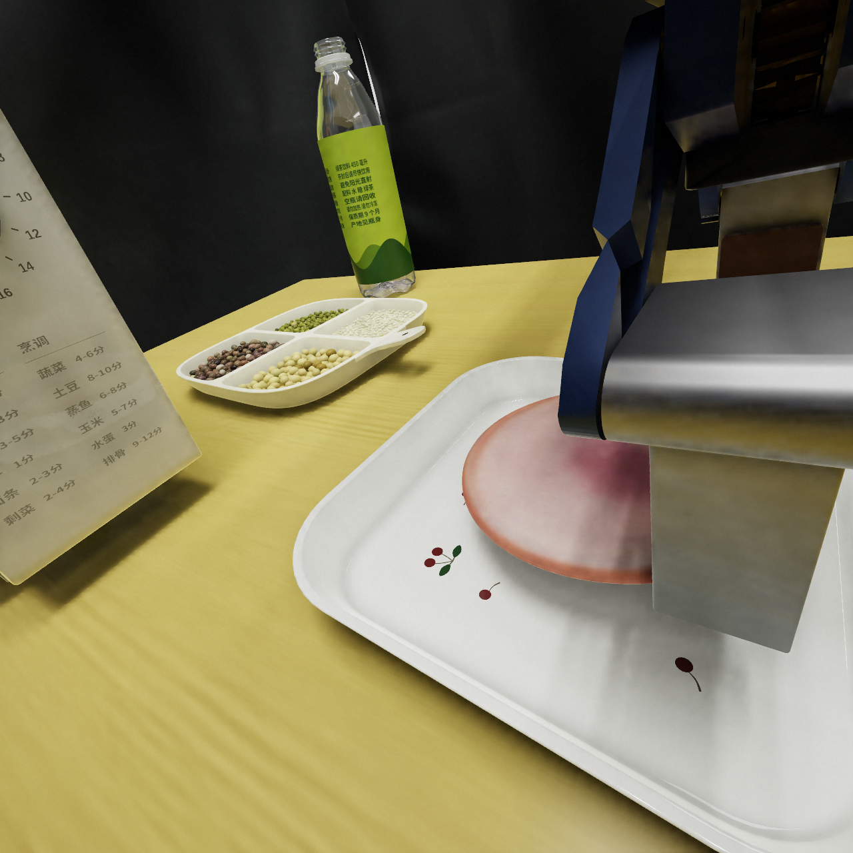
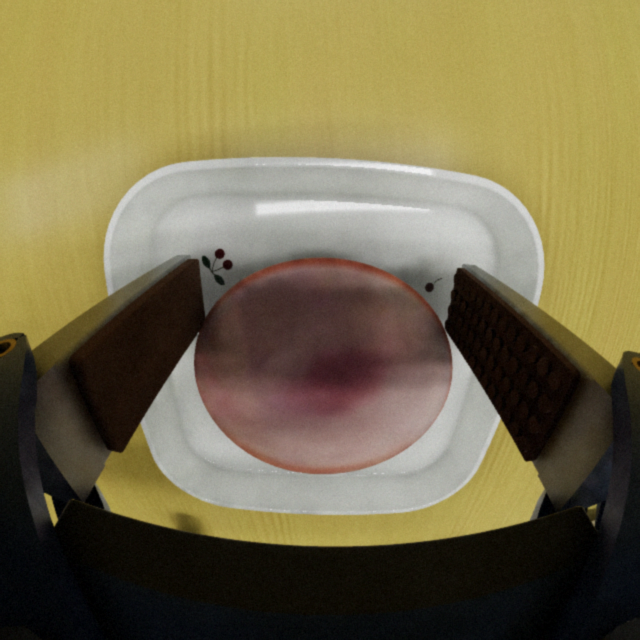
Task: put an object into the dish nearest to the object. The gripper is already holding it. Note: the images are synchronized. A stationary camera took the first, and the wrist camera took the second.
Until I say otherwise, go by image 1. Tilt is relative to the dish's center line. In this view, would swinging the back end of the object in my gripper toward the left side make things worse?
Yes
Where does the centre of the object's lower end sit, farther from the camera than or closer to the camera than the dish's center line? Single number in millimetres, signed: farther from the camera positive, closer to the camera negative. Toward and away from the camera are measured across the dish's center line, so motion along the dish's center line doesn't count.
-2.1
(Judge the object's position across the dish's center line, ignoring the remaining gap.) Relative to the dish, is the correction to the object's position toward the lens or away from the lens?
Away from the lens
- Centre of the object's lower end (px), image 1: [604, 466]
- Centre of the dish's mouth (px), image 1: [585, 470]
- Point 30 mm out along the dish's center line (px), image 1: [584, 385]
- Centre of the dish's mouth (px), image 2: [321, 394]
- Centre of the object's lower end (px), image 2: [322, 385]
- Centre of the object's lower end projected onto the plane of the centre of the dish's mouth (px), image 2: [322, 380]
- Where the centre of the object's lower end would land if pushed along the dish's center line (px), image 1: [604, 475]
